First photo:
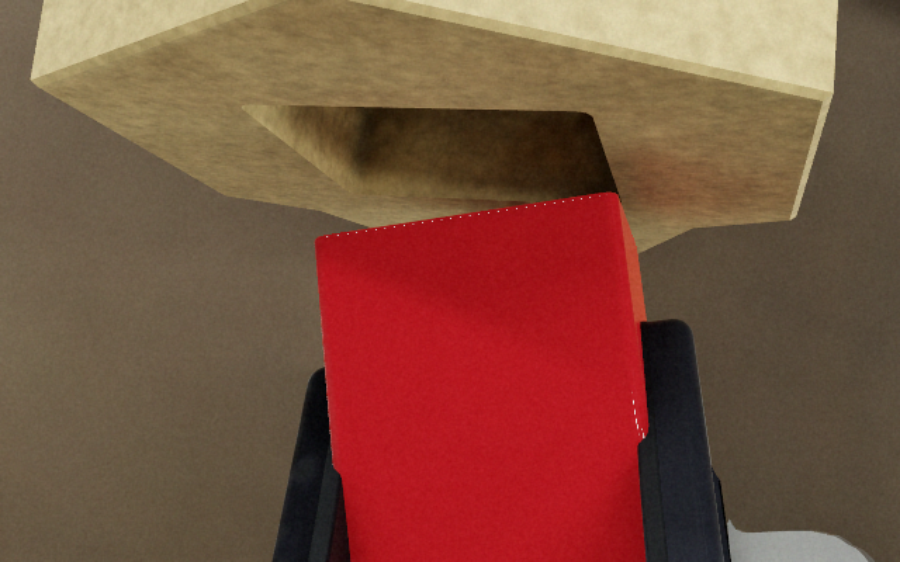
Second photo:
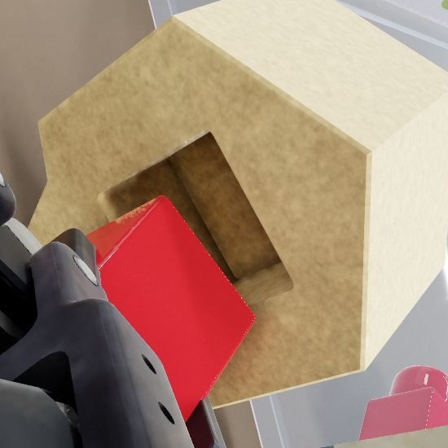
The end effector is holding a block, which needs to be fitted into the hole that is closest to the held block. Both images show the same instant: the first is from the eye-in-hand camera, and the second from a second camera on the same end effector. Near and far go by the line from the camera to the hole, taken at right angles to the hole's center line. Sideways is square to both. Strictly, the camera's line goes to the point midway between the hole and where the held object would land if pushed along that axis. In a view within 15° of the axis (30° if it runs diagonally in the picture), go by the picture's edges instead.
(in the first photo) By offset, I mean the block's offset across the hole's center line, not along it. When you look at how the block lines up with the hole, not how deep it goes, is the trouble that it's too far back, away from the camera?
Yes
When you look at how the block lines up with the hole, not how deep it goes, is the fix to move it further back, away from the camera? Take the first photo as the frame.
No
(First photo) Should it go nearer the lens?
Yes
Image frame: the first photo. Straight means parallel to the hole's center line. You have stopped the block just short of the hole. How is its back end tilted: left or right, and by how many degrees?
Right, 12°
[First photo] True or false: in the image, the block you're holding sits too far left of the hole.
False
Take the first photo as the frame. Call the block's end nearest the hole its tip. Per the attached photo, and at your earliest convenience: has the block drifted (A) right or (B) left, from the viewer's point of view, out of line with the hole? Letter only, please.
A
